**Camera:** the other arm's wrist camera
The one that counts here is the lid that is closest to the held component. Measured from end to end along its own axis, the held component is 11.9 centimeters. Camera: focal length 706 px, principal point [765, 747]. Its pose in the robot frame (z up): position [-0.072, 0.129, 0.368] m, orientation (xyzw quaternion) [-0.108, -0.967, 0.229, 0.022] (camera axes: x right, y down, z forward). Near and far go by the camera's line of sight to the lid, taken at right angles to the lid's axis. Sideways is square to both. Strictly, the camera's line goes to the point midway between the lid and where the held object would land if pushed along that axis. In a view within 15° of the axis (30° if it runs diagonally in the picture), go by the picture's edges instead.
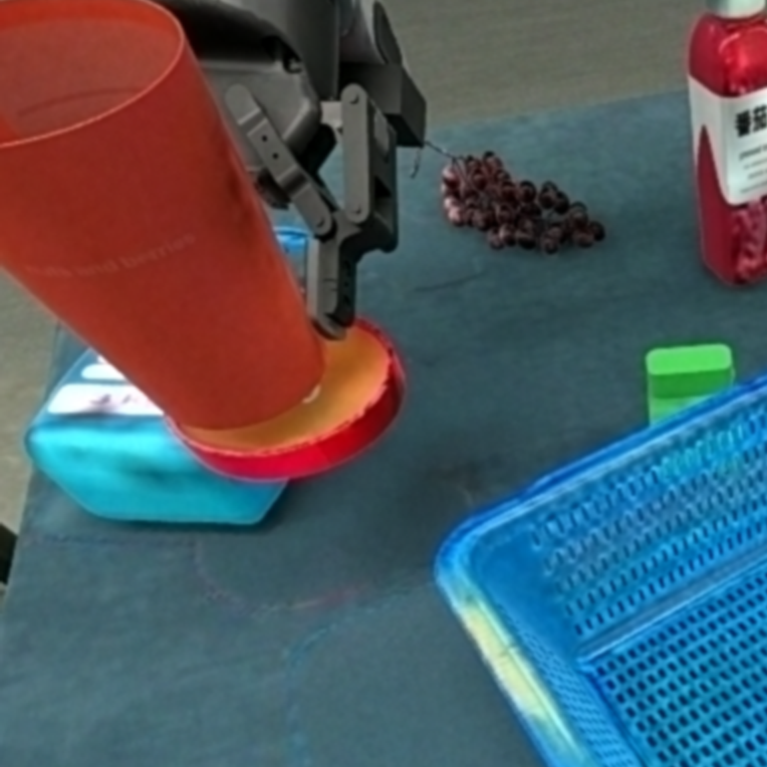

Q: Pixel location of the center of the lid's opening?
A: [279, 377]
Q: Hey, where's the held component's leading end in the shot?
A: [243, 372]
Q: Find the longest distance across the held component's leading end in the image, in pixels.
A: 180
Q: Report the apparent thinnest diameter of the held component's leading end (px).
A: 107
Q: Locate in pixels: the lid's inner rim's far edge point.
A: [242, 325]
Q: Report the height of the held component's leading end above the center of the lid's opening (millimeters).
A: 11
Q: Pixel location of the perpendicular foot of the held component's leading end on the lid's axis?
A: [266, 358]
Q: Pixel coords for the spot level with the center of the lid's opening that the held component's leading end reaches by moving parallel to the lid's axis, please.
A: [257, 391]
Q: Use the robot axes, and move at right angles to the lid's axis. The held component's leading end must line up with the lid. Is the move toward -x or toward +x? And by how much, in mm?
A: 10 mm -x
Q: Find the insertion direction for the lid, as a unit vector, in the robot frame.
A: [0.00, 0.00, -1.00]
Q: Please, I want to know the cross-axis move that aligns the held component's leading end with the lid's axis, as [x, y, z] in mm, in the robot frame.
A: [-10.3, -8.6, 0.0]
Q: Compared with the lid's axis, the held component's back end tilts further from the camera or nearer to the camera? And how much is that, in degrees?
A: 2 degrees nearer
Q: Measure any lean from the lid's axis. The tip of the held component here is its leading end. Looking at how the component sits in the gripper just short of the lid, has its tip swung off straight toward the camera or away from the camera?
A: Its tip has swung 2° away from the camera.
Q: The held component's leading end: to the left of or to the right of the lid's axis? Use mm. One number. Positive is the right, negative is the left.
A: -13
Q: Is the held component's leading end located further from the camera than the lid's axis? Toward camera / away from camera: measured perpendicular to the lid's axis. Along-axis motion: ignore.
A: No
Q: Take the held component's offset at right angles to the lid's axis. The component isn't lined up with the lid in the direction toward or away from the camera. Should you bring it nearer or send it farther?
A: Farther
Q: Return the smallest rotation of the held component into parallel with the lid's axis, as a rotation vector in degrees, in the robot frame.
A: [2, 0, 0]
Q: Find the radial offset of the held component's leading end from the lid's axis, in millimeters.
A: 13
